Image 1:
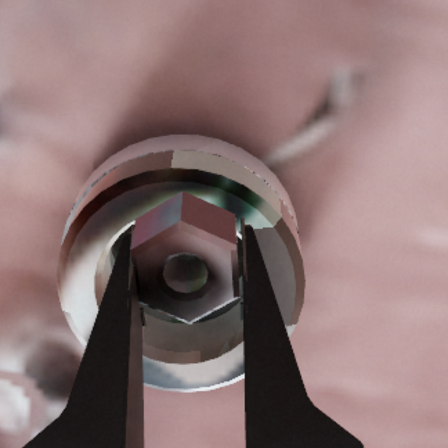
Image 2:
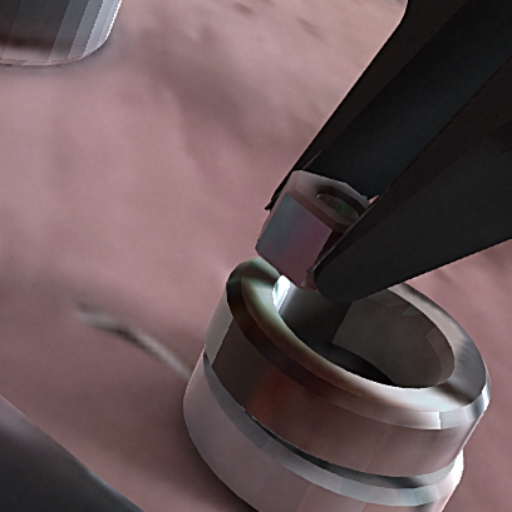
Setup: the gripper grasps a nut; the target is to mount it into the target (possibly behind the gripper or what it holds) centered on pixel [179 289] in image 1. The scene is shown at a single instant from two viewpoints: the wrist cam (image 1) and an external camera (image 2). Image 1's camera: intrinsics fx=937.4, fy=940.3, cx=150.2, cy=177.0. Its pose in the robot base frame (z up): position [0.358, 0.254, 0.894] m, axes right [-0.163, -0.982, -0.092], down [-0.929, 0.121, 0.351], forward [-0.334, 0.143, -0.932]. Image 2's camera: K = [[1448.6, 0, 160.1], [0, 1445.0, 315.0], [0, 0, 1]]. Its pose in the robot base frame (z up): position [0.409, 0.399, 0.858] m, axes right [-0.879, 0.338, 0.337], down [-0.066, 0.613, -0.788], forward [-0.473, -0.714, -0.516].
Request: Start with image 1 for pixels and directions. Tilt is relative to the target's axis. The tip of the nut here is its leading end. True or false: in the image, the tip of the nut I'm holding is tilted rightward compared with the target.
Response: False

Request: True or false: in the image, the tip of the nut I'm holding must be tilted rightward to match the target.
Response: True

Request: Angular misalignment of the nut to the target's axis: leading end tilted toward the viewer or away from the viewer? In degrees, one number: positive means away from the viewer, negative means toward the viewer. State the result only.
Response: -5.3

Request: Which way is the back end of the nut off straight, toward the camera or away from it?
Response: Away from the camera, by 5.3°.

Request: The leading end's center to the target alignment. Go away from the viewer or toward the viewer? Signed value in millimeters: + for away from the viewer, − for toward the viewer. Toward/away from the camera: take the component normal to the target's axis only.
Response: 11.4

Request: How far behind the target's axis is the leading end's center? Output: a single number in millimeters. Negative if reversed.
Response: -11.4

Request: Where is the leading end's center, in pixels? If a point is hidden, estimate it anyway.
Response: (187,238)

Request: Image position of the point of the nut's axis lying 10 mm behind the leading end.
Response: (185,277)

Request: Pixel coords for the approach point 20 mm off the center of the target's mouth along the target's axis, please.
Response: (169,359)

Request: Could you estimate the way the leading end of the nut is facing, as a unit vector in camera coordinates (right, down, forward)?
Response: [0.06, -0.44, 0.90]

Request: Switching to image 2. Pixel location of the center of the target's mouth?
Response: (363,325)

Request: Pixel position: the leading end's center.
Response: (304,266)

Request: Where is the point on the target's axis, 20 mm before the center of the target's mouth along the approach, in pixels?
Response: (429,200)

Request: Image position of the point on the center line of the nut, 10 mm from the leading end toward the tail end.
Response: (341,202)

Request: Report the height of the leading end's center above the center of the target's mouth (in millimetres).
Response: 6.4

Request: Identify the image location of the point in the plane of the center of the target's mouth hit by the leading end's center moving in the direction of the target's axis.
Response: (285,305)

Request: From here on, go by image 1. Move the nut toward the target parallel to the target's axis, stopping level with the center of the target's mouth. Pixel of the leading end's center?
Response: (189,221)

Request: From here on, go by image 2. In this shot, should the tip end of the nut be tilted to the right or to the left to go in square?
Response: It should be tilted to the right.

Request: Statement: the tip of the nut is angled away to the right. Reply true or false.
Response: false

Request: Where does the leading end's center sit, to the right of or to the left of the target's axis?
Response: left

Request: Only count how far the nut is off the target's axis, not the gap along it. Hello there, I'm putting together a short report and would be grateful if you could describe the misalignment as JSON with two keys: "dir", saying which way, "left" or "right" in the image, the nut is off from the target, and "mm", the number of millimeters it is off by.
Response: {"dir": "left", "mm": 10.4}
